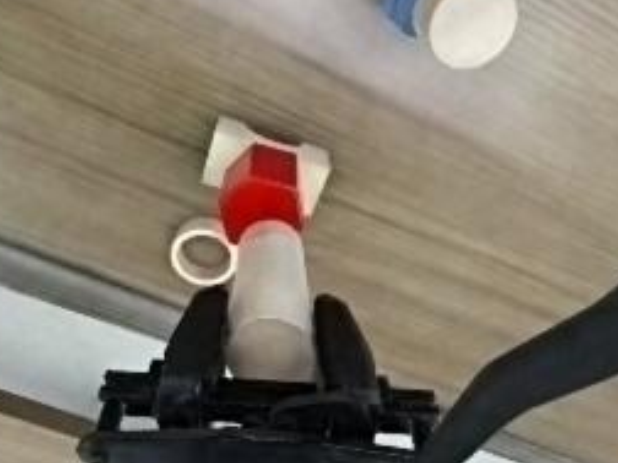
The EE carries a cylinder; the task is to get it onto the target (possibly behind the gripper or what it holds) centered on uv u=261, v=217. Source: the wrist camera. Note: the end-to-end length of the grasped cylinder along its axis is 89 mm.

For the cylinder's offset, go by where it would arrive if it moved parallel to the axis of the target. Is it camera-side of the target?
No.
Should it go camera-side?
Yes.
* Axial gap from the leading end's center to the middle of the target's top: 4.8 mm
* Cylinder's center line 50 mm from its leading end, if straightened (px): (268, 315)
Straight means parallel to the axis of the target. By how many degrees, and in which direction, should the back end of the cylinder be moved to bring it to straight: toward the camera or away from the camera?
9°, away from the camera
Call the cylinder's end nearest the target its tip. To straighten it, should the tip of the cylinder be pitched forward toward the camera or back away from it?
The tip should be pitched forward toward the camera.
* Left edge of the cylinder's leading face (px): (238, 247)
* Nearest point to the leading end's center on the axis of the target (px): (260, 222)
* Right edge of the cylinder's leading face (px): (302, 250)
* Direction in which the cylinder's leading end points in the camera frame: [0.07, -0.45, 0.89]
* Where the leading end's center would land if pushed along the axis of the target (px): (270, 243)
